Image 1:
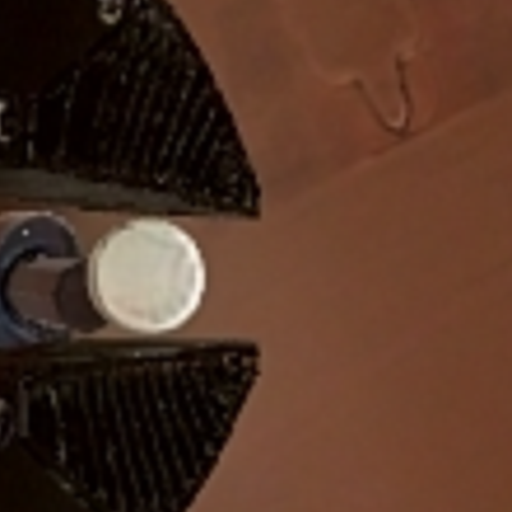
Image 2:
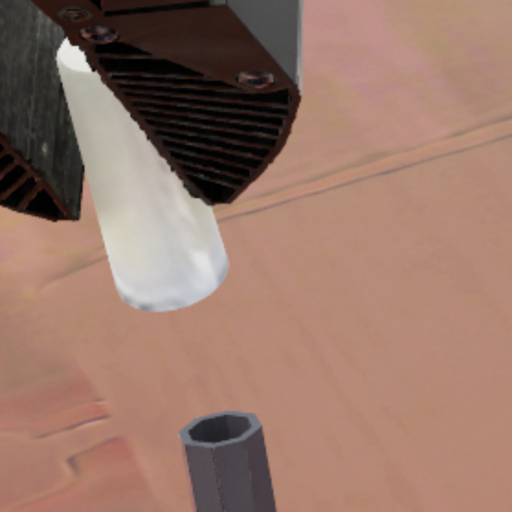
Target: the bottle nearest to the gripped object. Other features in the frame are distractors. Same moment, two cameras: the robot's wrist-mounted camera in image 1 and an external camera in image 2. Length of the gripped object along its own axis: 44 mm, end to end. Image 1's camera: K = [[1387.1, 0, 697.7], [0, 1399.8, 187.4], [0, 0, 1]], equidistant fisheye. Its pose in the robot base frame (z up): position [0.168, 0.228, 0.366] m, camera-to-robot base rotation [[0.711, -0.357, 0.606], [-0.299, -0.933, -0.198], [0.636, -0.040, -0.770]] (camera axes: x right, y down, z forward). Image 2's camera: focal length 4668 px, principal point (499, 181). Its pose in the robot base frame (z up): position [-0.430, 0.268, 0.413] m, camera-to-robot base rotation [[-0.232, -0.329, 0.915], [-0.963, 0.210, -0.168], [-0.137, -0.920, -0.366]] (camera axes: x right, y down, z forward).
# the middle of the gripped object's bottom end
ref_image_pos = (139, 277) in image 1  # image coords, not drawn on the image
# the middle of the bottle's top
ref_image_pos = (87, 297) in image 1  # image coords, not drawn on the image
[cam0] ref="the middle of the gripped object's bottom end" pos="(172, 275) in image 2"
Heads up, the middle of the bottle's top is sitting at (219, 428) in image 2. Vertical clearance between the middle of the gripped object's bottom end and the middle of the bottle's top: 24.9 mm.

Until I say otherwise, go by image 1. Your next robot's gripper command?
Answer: Swing the gripped object's back end 15° to the right, pivoting on its leading end. Move the gripped object 2.5 mm to the left and 3.9 mm toward the bottom of the picture. Then push it straight on.

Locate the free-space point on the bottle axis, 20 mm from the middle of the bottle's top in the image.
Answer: (117, 300)

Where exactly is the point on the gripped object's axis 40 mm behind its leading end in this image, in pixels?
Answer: (147, 277)

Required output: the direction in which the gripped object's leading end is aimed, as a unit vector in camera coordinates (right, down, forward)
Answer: [-0.42, 0.06, 0.91]

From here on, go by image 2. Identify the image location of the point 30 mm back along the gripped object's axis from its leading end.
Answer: (126, 117)

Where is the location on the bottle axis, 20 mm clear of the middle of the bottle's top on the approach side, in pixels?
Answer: (198, 309)

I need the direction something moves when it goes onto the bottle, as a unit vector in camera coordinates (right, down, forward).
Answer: [0.14, 0.92, 0.37]

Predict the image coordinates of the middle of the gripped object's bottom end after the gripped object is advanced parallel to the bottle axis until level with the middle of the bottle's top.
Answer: (199, 423)

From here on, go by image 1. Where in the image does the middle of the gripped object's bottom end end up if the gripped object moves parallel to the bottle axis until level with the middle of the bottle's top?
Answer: (100, 274)
